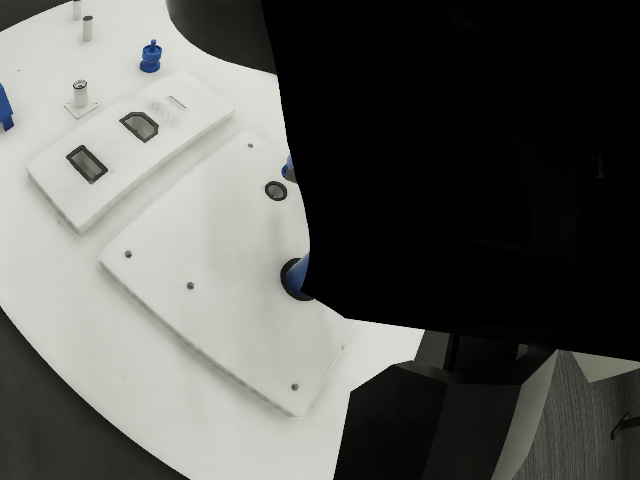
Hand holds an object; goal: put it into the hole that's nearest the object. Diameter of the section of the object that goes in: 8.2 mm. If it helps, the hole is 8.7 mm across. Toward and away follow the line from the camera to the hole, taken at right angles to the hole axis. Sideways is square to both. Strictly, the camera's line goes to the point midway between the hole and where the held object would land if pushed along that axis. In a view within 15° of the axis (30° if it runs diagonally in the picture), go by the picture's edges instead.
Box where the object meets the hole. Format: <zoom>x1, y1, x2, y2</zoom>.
<zoom>230, 130, 330, 230</zoom>
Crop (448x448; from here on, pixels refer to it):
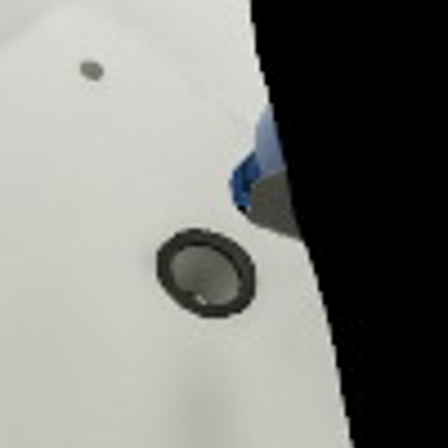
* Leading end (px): (264, 189)
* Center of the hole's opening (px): (207, 273)
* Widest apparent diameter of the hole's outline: 74 px
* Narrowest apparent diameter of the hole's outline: 57 px
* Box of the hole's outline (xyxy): [172, 242, 242, 304]
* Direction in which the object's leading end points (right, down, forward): [-0.34, 0.00, 0.94]
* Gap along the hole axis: 18 mm
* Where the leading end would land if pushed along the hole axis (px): (209, 277)
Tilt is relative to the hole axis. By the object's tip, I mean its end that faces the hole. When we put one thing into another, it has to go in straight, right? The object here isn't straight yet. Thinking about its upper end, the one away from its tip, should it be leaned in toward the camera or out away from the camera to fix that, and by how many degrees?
Out away from the camera, 26 degrees.
